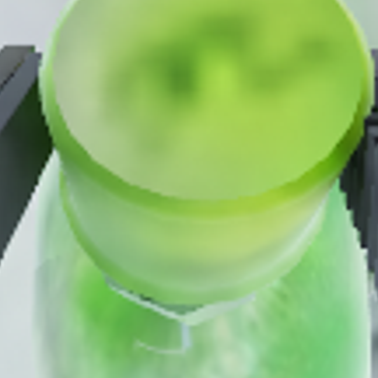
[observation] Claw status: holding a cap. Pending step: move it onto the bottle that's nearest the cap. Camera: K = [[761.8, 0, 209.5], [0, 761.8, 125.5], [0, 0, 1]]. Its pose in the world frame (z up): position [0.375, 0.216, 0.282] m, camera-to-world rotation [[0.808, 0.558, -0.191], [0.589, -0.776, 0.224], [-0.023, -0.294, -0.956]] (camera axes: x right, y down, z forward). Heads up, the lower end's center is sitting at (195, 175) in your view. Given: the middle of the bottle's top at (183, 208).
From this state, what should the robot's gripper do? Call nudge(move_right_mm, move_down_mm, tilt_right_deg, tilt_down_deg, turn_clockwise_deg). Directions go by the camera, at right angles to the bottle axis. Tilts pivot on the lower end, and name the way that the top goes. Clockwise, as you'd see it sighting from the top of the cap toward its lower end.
nudge(-2.1, 3.0, -2, 10, 0)

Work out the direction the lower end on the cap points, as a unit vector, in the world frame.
[0.08, -0.16, -0.98]

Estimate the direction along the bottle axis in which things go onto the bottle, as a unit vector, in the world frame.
[0.00, 0.00, -1.00]

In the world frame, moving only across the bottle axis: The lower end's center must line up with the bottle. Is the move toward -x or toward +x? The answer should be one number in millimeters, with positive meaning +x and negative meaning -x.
0

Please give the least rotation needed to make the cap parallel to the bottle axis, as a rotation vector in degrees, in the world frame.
[9, 5, 0]

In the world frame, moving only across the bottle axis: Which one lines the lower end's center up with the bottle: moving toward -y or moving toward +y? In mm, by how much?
-y, 4 mm
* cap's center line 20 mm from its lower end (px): (192, 106)
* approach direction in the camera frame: [0.02, 0.29, 0.96]
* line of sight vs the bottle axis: 11 degrees
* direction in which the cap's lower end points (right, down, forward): [-0.01, 0.46, 0.89]
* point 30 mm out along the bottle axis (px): (167, 156)

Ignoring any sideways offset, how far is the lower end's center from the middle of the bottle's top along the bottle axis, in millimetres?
Can't tell exactly from nearly end-on: probably 0 to 11 mm. A side view would settle it.
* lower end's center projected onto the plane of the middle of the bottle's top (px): (197, 187)
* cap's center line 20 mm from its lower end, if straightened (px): (187, 134)
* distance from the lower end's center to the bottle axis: 4 mm
